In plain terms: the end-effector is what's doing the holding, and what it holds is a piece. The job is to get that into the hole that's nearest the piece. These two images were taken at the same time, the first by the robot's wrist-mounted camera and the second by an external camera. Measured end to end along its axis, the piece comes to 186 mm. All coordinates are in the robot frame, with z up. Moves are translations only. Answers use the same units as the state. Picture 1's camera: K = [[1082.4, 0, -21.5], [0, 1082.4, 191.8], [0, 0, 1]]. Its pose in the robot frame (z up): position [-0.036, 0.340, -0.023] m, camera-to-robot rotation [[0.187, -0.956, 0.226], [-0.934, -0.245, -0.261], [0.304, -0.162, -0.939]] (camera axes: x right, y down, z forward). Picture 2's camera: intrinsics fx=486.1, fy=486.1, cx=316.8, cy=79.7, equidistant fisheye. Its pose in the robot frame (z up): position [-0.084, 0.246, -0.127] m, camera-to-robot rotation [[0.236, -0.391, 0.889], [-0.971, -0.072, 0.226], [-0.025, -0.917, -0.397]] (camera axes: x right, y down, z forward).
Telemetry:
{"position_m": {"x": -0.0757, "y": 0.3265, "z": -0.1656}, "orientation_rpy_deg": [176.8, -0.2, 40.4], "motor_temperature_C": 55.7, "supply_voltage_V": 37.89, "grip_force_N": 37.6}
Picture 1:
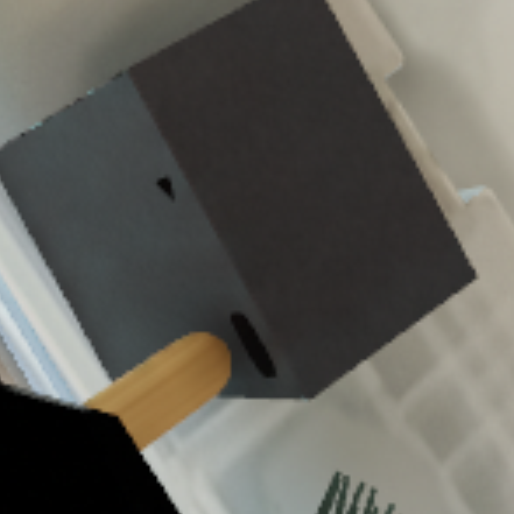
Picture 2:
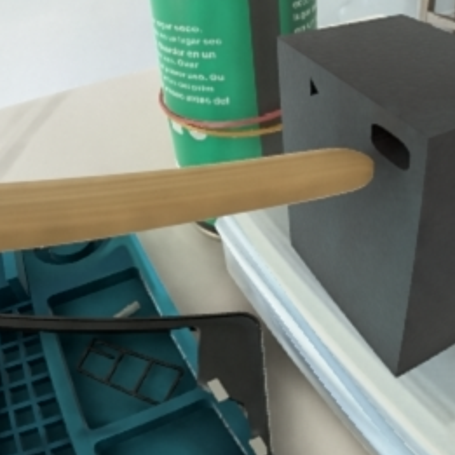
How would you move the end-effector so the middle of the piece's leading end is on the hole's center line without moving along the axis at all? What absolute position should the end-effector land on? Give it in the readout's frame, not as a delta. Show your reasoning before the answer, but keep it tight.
Now at {"x": -0.0757, "y": 0.3265, "z": -0.1656}
Move by {"x": -0.0010, "y": -0.0009, "z": 0.0031}
x: -0.0757 - 0.0010 = -0.0767
y: 0.3265 - 0.0009 = 0.3256
z: -0.1656 + 0.0031 = -0.1625
So: {"x": -0.0767, "y": 0.3256, "z": -0.1625}
